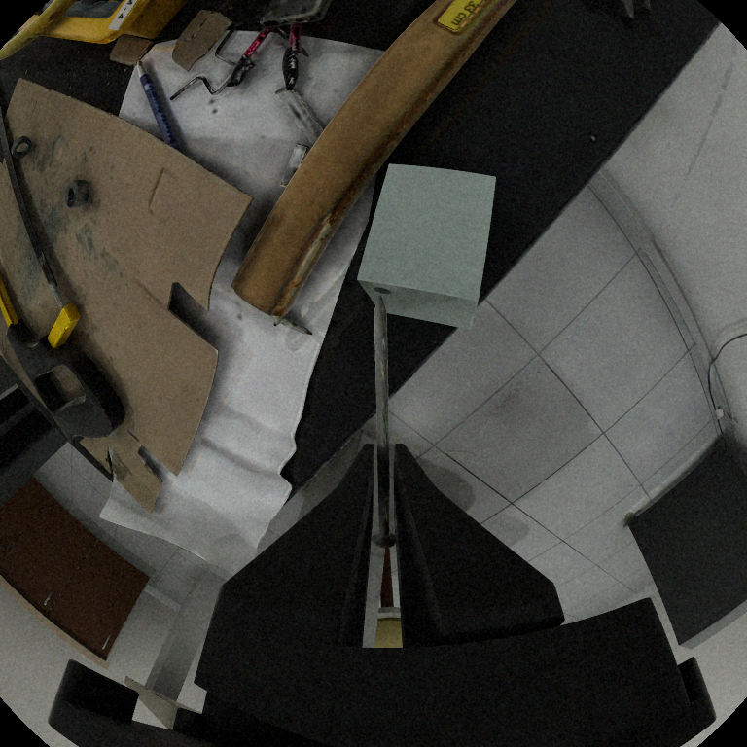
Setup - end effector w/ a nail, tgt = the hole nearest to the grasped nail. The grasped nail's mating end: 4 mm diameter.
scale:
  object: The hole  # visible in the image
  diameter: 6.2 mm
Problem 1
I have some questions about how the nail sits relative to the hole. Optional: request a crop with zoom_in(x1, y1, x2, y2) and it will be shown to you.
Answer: zoom_in(300, 280, 420, 400)
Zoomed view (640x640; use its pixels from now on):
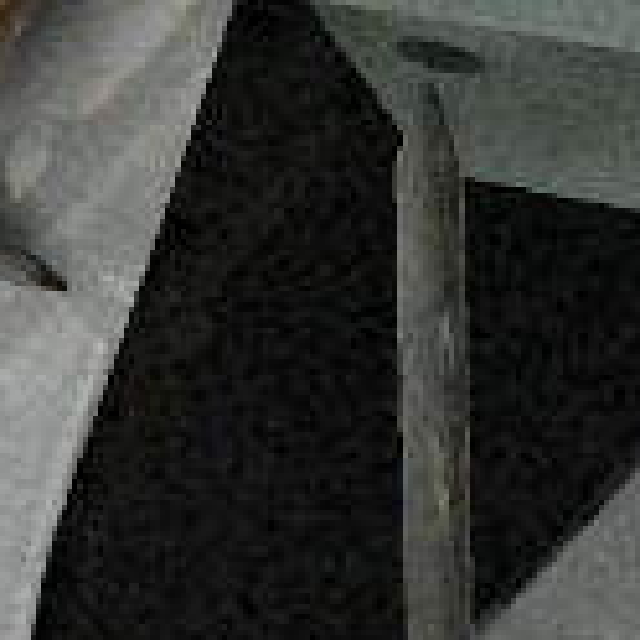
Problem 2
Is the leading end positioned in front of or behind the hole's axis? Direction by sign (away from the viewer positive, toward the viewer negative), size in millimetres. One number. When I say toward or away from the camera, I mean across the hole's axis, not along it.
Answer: -2.0
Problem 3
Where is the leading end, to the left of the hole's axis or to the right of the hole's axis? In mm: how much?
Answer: Left, 0.5 mm
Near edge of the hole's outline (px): (444, 42)
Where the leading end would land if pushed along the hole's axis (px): (435, 45)
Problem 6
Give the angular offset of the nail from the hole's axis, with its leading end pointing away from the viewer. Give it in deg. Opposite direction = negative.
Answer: -7
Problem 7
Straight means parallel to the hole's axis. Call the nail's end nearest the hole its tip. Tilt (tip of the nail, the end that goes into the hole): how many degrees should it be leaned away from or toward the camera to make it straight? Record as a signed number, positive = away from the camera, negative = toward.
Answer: 7°
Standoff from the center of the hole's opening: 2.4 mm
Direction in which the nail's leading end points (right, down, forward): [-0.02, -1.00, -0.08]
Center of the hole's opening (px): (441, 56)
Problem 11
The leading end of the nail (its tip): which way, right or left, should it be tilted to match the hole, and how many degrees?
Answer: Right, 15°
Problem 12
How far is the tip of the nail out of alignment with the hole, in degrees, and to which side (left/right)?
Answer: 15 degrees, left
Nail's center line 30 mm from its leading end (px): (437, 577)
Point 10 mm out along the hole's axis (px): (404, 209)
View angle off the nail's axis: 82°
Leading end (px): (426, 83)
